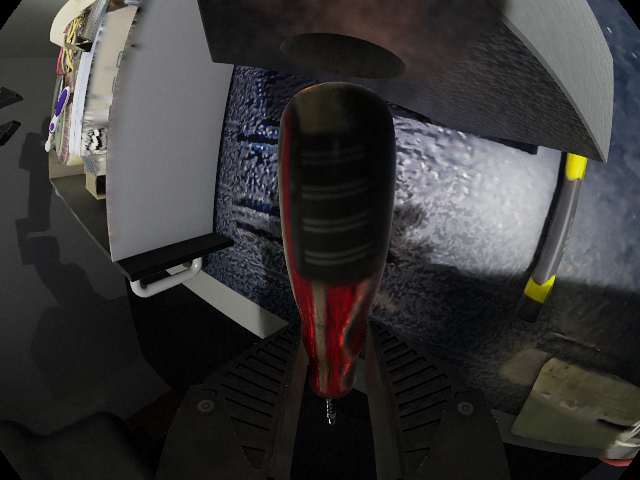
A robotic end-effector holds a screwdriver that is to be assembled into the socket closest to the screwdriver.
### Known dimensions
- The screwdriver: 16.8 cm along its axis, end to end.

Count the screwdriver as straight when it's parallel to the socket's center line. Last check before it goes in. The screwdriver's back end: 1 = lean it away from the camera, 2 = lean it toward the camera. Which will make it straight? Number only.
2

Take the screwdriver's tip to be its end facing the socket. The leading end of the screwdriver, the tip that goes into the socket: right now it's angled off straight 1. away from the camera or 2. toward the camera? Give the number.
2

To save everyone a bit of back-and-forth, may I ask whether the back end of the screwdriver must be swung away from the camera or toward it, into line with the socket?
Toward

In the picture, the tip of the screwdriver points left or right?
left

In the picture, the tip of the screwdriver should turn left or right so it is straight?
right
